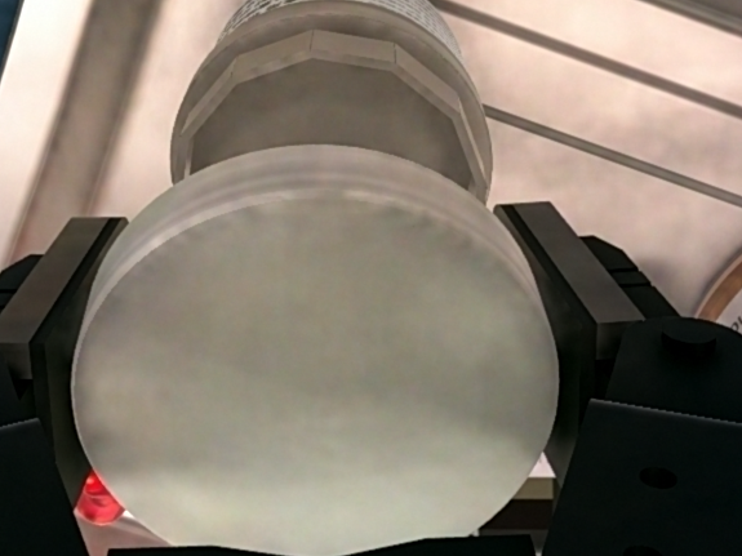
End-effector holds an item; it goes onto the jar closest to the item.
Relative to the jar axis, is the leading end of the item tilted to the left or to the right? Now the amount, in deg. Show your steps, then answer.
Leading end at [314, 342]
10 mm back along its center line: [316, 401]
If it were straight, that would be at [309, 394]
The difference has a component of 7.3 px to the right
At about 9.33 px/mm, that's 7.3 / 9.33 = 0.8 mm
Its tail end leans asin(0.8 / 10) = 5° that way, so its leading end points to the left
Answer: 5° left
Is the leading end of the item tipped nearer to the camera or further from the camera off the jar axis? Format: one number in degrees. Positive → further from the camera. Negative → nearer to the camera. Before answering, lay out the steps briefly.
If it were straight, the item would be seen about 33° from end-on
It's seen about 38° from end-on
Its tail end leans 38 - 33 = 5° further from the camera, so its leading end points nearer to the camera
Answer: -5
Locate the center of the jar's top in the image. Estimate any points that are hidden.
[327, 199]
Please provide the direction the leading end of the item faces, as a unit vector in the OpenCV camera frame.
[-0.02, -0.41, 0.91]
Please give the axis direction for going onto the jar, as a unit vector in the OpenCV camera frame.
[0.05, -0.33, 0.94]
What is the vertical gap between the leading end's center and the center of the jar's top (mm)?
37.6
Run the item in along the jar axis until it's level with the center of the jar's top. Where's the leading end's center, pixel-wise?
[327, 199]
